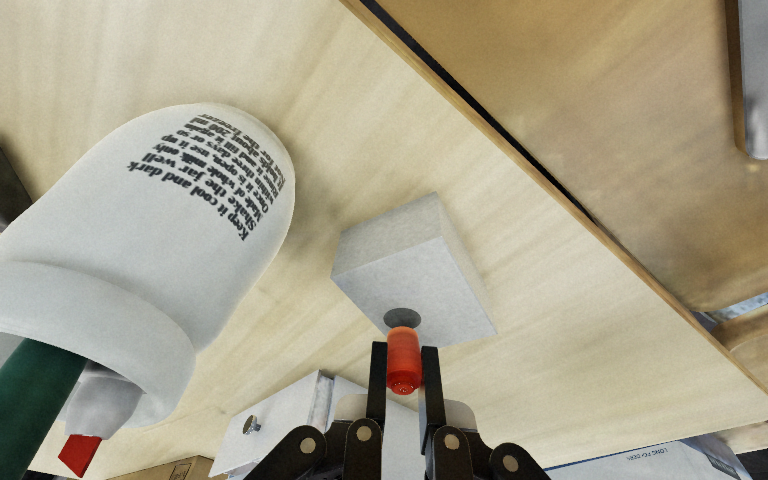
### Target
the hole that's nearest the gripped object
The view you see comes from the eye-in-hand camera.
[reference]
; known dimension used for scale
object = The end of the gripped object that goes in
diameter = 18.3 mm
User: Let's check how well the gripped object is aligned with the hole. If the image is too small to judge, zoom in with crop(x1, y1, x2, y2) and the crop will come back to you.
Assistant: crop(320, 270, 460, 410)
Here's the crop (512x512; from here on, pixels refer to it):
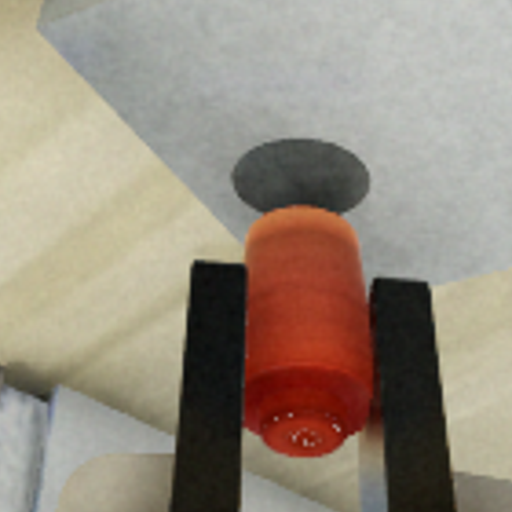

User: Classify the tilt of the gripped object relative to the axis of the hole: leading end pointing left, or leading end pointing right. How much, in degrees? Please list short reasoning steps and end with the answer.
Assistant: Leading end at [301, 241]
20 mm back along its center line: [302, 375]
If it were straight, that would be at [299, 381]
The difference has a component of 2.9 px right
At about 8.04 px/mm, that's 2.9 / 8.04 = 0.4 mm
Its back end leans asin(0.4 / 20) = 1° that way, so its leading end points left
Answer: left, 1°

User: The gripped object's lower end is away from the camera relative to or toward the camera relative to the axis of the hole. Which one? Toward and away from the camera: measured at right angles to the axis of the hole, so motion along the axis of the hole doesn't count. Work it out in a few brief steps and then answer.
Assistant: Leading end at [301, 241], hole at [300, 181]
Gap along the axis ≈ 5.6 mm
Pushed straight in, it lands at [302, 206]
Its miss has a component of 24.9 px away from the camera
Scale that way ≈ 4.22 px/mm
Offset = 24.9 / 4.22 = 5.9 mm
Answer: away
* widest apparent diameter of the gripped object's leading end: 115 px
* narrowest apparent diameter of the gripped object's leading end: 71 px
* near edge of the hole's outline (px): [301, 138]
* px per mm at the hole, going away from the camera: 4.3
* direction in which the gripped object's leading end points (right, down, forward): [0.04, -0.60, 0.80]
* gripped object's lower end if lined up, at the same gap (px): [300, 216]
